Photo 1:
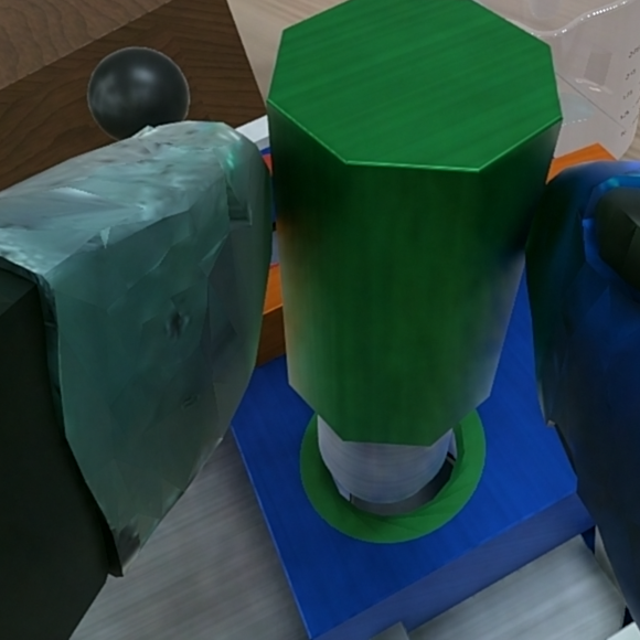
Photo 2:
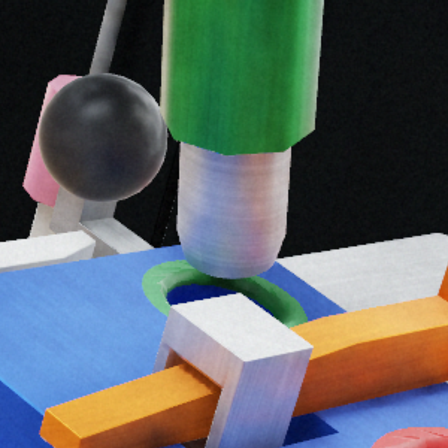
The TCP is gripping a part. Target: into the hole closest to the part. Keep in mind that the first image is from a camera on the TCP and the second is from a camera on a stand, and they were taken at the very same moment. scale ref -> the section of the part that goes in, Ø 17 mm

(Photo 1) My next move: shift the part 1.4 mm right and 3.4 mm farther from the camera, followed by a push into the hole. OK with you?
No. Swing the part's upper end 11.9° left and 4.2° farther from the camera, pivoting on its leading end. Then make that move, and push it straight in.
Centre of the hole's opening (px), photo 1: [391, 448]
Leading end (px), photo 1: [382, 452]
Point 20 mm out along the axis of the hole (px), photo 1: [364, 373]
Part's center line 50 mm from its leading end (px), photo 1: [404, 192]
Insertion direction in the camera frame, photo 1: [0.18, 0.67, 0.72]
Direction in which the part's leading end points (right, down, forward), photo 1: [-0.04, 0.68, 0.73]
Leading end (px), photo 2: [229, 257]
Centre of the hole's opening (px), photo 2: [225, 302]
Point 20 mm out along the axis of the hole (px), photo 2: [258, 189]
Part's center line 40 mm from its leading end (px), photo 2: [242, 23]
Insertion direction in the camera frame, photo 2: [-0.28, 0.86, 0.43]
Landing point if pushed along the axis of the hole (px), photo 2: [220, 290]
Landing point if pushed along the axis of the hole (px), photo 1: [389, 472]
